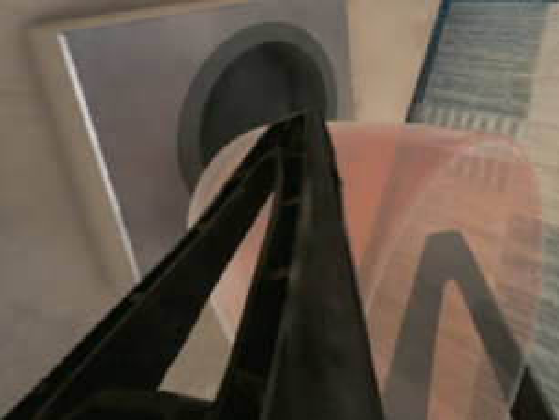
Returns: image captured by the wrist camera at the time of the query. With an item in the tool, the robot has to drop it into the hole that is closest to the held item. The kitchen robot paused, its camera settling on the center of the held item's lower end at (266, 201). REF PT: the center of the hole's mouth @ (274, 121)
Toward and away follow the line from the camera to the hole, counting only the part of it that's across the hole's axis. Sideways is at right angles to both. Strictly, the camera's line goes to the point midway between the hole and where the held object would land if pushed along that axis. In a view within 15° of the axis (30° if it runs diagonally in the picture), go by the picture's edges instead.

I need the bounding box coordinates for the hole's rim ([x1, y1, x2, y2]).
[199, 40, 326, 203]
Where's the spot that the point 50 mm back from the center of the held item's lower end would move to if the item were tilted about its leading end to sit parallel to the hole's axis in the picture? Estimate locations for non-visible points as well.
(370, 249)
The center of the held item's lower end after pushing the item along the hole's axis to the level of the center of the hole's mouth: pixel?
(241, 189)
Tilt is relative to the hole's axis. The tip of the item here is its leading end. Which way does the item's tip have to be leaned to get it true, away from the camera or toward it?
Toward
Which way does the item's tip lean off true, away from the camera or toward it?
Away
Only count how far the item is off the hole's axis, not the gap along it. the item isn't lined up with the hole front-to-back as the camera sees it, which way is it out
forward, toward the camera
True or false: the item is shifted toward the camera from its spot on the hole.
True
